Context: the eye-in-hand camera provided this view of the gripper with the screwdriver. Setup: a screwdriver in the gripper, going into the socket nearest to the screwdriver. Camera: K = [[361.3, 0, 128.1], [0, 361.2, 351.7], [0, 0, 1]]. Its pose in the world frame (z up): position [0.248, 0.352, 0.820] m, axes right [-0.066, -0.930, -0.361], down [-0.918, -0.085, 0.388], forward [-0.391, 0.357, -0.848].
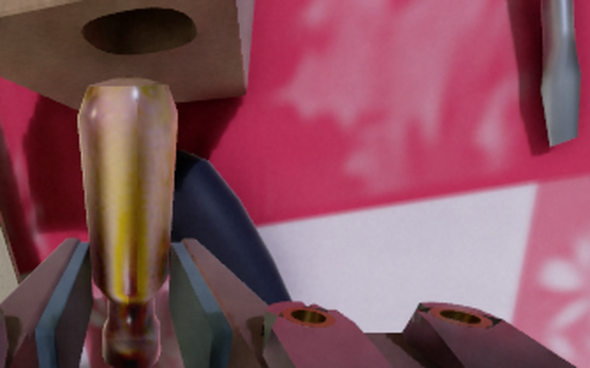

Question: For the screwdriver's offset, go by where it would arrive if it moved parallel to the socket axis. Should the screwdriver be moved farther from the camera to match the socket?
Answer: No
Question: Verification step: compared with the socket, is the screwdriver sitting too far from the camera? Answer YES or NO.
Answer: YES
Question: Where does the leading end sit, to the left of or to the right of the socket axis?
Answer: Left
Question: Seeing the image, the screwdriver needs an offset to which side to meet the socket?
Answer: The right
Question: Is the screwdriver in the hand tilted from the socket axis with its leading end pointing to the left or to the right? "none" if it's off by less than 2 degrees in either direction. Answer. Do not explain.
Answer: none
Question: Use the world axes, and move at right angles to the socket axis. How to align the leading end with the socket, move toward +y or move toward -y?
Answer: -y
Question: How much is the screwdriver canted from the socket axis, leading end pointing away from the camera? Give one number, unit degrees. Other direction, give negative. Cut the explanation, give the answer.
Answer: -13
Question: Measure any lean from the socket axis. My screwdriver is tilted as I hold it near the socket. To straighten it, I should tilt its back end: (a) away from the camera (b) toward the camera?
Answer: b
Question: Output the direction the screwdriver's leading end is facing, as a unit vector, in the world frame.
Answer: [0.97, -0.13, 0.21]
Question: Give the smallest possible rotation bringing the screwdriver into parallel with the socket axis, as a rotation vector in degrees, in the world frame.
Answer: [1, 12, 5]
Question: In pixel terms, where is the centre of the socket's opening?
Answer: (140, 34)
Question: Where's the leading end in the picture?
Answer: (127, 74)
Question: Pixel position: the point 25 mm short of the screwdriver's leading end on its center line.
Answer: (129, 192)
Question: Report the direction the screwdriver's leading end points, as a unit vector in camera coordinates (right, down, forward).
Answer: [-0.02, -0.79, -0.61]
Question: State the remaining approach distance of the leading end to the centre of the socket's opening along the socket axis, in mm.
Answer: 6.5 mm
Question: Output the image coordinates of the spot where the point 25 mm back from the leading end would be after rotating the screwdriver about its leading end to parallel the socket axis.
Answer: (130, 195)
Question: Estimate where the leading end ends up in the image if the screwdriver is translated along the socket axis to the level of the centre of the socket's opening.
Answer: (126, 38)
